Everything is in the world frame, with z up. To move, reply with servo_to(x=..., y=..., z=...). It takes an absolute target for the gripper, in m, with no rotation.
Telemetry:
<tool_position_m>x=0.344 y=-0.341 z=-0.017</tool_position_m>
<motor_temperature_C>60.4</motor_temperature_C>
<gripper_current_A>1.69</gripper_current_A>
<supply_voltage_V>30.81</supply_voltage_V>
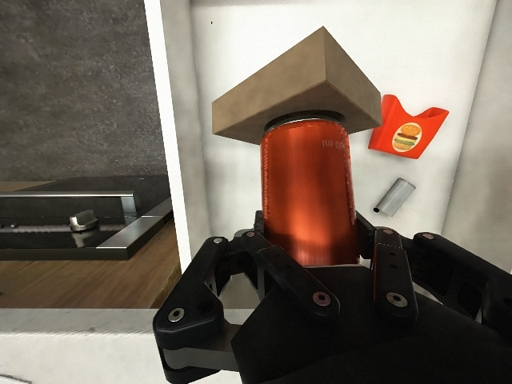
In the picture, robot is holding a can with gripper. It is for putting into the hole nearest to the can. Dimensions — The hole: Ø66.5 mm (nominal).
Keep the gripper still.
servo_to(x=0.344, y=-0.341, z=-0.017)
